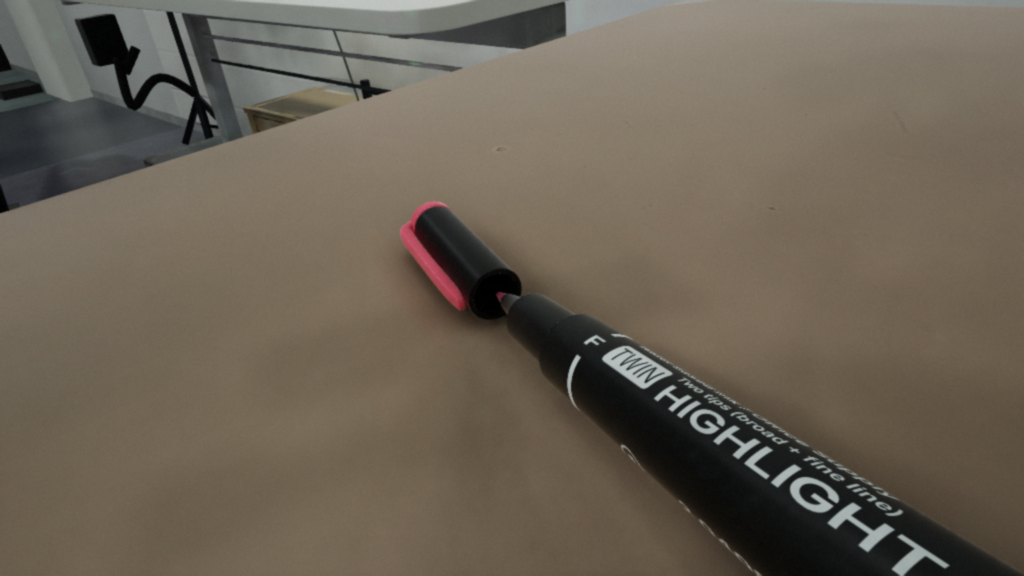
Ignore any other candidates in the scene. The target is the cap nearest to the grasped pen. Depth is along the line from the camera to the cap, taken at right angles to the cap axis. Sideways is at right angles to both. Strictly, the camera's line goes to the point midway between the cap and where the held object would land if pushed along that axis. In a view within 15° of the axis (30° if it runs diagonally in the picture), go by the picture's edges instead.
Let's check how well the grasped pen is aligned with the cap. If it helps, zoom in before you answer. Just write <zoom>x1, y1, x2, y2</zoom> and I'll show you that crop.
<zoom>440, 180, 640, 380</zoom>
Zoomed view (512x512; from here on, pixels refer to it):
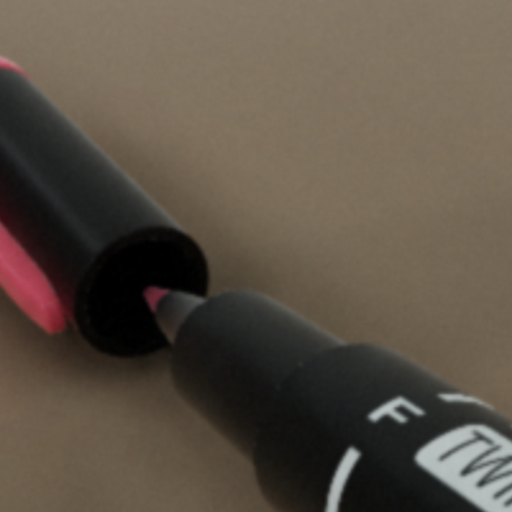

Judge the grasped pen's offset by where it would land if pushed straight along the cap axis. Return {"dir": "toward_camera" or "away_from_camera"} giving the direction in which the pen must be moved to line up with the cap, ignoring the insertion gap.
{"dir": "away_from_camera"}

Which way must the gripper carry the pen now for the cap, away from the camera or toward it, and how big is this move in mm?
Away from the camera, 1.9 mm.

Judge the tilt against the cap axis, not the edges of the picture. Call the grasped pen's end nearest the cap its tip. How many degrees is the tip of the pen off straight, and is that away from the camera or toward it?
14°, away from the camera

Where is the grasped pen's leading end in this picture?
(148, 291)

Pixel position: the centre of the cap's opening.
(143, 294)

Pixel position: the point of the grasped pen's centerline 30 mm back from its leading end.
(337, 433)

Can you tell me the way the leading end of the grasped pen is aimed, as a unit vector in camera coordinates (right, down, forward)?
[-0.35, -0.24, 0.91]

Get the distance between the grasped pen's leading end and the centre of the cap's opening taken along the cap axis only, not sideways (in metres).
0.0026 m

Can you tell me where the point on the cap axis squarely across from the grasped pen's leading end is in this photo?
(158, 311)

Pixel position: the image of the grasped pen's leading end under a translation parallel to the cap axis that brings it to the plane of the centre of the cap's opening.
(133, 275)
